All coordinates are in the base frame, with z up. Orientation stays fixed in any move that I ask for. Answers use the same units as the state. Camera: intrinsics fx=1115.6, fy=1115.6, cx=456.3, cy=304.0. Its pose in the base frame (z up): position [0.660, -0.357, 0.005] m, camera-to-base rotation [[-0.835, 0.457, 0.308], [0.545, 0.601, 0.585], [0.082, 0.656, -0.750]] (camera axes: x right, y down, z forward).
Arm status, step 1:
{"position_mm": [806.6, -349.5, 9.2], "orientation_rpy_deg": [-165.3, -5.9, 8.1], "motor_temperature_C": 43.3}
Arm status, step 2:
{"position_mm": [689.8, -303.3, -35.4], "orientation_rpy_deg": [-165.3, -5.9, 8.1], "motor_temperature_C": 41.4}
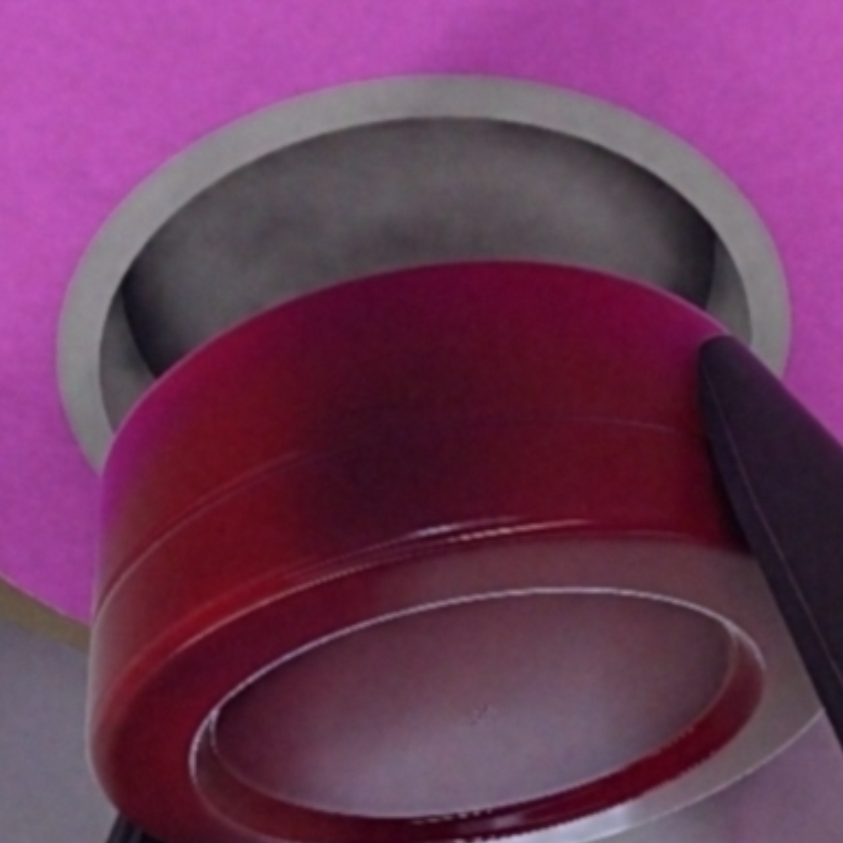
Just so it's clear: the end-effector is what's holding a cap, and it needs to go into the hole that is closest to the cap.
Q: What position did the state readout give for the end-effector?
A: [689.8, -303.3, -35.4]

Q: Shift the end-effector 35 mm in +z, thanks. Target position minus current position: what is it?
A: [0.0, 0.0, 35.0]
